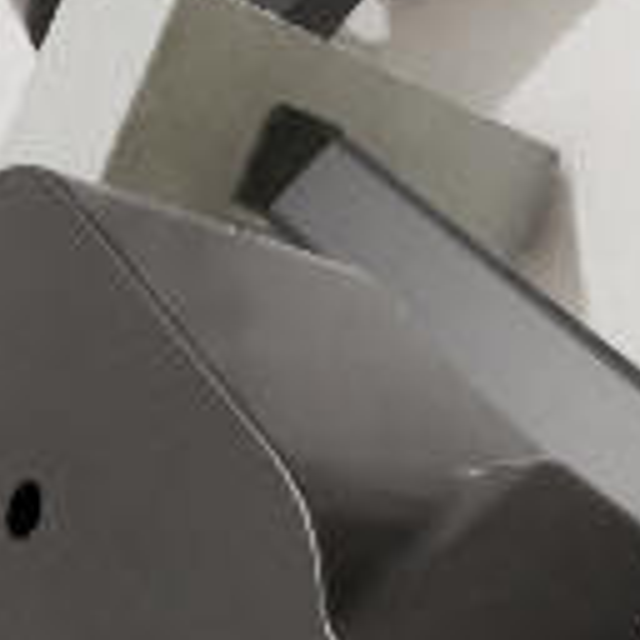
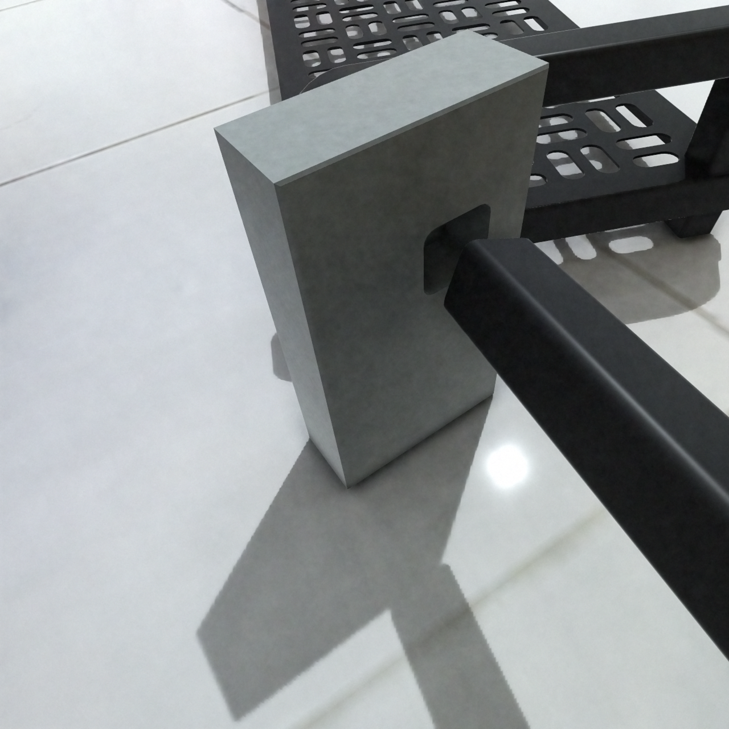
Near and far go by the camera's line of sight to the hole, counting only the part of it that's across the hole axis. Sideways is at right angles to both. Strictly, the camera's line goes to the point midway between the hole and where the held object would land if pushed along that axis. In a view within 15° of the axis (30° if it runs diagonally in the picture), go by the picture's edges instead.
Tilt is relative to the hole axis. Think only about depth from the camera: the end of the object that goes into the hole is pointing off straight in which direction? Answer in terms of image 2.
Away from the camera
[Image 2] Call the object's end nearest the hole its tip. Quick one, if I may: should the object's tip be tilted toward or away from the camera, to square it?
Toward
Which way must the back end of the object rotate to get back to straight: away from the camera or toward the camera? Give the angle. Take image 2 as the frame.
Away from the camera, 10°
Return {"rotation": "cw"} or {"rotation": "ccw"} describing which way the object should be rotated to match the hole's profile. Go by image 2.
{"rotation": "ccw"}
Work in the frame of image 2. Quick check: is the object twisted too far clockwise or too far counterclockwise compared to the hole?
clockwise
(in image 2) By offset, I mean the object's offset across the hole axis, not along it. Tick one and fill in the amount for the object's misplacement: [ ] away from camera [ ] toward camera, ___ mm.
Toward camera, 3.3 mm
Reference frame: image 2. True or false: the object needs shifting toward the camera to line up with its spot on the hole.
False
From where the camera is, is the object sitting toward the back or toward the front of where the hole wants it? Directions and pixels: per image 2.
front
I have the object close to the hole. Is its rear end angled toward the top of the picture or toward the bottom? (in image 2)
Bottom
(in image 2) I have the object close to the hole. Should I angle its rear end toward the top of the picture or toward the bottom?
Top
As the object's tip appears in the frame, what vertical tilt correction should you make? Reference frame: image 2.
Tip tilted down
